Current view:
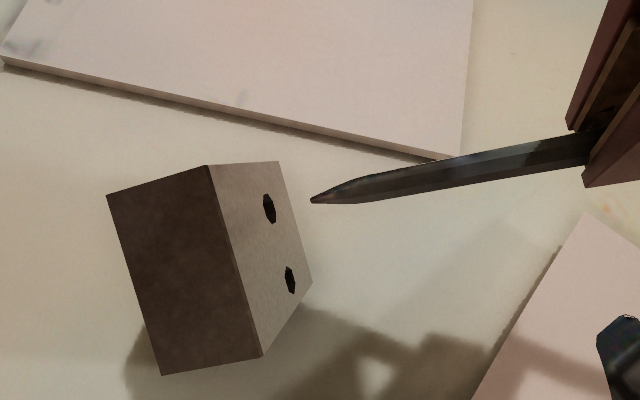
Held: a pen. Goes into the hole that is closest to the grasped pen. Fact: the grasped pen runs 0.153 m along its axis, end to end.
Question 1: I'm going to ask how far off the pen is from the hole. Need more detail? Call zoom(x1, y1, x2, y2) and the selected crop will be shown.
zoom(230, 90, 420, 280)
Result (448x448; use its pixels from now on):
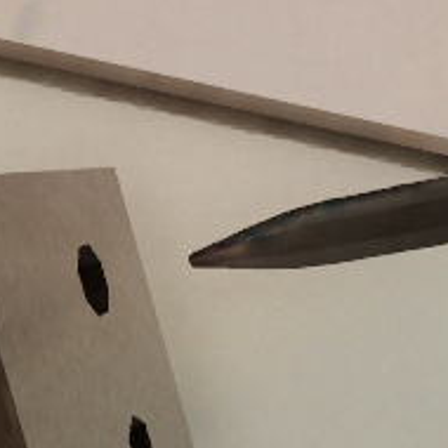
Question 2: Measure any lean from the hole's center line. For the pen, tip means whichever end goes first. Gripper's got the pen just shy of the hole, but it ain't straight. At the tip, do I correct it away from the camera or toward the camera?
Toward
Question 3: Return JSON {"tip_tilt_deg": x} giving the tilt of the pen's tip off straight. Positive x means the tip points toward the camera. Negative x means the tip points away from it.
{"tip_tilt_deg": -10}
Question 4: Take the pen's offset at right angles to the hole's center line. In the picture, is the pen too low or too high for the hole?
It's too low in the picture.
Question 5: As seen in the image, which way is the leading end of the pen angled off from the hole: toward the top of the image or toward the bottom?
top
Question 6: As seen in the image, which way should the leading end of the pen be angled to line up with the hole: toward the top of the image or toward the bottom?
bottom
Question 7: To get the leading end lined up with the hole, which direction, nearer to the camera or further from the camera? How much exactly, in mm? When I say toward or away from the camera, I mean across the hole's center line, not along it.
nearer, 2.7 mm
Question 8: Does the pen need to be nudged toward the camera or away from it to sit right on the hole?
Toward it
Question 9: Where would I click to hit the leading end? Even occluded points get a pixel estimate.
[189, 261]
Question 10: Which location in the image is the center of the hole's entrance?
[93, 280]
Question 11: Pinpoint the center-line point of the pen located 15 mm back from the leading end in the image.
[307, 236]
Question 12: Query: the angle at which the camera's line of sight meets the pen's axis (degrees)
66 degrees
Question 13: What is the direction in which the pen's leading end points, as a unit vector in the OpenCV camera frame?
[-0.90, 0.19, 0.39]
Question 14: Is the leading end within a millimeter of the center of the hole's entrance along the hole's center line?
no
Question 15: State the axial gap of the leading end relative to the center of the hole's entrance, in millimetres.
11.4 mm
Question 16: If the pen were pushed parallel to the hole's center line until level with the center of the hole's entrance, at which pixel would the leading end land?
[102, 284]
